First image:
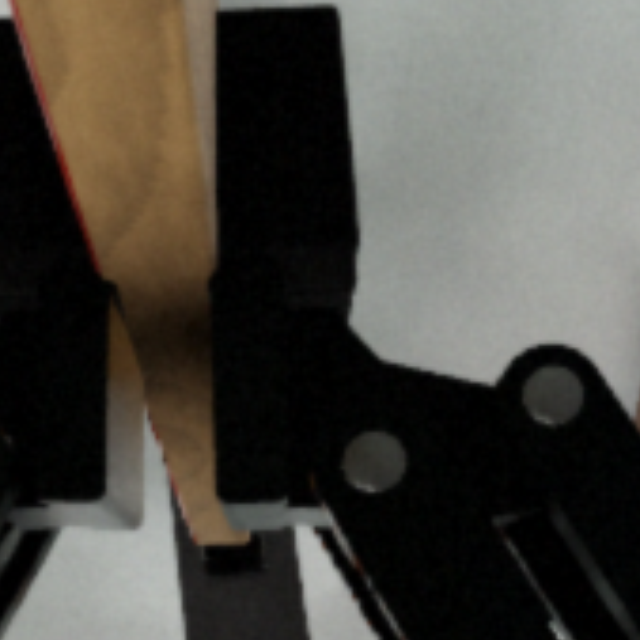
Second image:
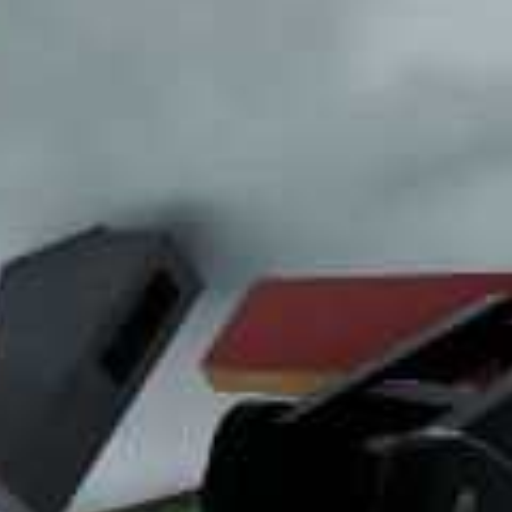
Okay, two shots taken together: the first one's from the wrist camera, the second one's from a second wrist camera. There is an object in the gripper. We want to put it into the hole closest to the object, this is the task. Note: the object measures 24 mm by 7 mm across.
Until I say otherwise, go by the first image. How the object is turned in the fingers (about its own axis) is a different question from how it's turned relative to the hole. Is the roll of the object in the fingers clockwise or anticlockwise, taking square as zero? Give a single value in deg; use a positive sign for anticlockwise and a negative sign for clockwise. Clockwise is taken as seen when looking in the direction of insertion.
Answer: -1
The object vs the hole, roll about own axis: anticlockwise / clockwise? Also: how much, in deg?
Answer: Clockwise, 6 deg
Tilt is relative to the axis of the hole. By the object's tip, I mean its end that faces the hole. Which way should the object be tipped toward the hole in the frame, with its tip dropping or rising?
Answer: rising
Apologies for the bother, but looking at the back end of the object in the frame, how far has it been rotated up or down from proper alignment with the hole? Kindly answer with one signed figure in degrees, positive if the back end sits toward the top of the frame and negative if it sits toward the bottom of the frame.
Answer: +3°
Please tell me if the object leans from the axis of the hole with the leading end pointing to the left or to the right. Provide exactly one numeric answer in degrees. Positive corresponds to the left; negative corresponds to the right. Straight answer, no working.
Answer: -1
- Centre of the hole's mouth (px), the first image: (226, 491)
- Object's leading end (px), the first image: (221, 456)
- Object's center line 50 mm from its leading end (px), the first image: (195, 311)
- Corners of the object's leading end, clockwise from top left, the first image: (195, 371), (247, 370), (249, 544), (193, 545)
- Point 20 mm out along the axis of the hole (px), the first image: (223, 466)
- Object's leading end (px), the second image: (234, 333)
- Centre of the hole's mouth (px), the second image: (140, 325)
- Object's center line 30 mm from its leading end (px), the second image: (372, 336)
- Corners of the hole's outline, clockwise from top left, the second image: (160, 264), (181, 293), (119, 390), (96, 361)
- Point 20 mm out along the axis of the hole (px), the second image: (211, 332)
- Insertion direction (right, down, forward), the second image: [-0.69, 0.08, 0.72]
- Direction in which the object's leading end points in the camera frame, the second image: [-0.71, 0.14, 0.69]
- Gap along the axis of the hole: 25.6 mm
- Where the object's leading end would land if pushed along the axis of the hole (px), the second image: (141, 324)
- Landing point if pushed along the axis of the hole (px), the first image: (225, 489)
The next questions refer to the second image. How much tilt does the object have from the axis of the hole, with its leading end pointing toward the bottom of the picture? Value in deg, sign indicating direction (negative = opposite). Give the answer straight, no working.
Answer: 3
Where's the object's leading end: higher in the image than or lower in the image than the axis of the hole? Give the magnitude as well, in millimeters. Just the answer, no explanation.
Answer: Higher, 0.2 mm
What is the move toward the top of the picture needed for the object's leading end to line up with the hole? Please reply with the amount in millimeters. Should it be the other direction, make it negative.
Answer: -0.2
